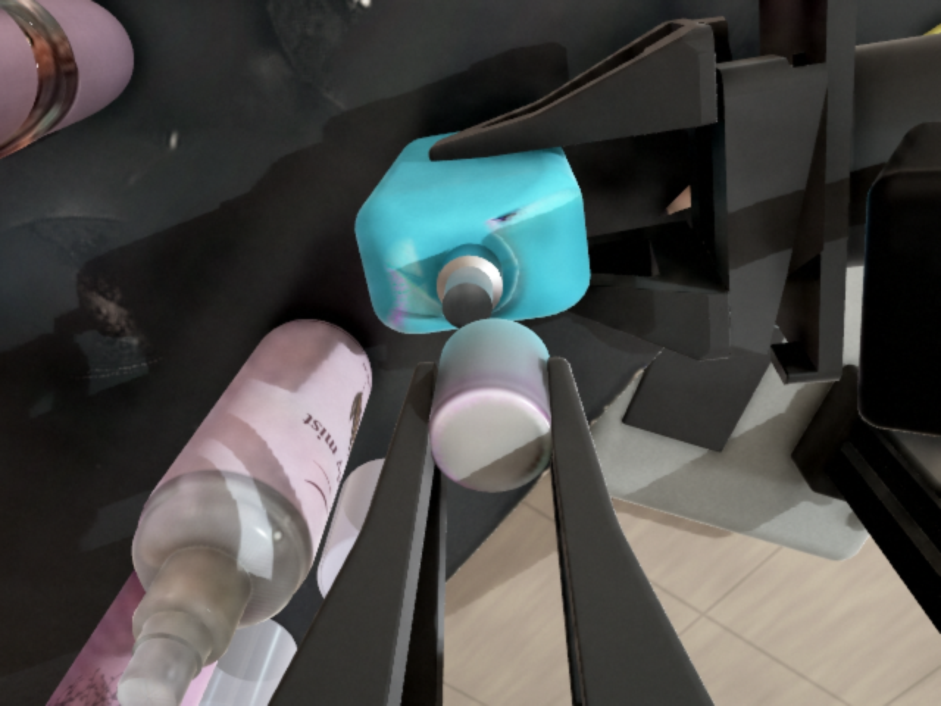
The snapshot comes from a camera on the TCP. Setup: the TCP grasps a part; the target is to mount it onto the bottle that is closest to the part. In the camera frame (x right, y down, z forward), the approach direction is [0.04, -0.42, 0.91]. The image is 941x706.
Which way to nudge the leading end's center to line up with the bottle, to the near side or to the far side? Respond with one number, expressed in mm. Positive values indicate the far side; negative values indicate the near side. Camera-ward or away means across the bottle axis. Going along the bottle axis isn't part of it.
-9
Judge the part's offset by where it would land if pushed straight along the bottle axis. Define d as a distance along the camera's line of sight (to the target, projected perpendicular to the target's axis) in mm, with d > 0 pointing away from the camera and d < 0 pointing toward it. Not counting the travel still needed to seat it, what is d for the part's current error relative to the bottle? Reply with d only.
9
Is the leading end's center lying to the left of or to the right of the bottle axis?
Right
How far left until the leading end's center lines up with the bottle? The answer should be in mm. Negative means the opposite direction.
6
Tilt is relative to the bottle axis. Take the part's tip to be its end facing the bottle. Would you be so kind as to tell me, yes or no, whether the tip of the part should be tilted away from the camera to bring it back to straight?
Yes
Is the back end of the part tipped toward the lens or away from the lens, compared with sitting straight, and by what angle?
Away from the lens, 5°
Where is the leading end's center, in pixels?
[495, 367]
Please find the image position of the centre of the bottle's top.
[467, 306]
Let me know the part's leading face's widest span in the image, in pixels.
111
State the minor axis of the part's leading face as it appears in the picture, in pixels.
95
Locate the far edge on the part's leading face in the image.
[491, 413]
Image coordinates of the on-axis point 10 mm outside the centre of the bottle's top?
[465, 326]
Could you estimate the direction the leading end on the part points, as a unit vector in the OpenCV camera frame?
[0.06, -0.50, 0.87]
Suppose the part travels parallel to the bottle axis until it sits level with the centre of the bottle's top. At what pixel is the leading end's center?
[495, 348]
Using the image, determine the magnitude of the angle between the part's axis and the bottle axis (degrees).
5
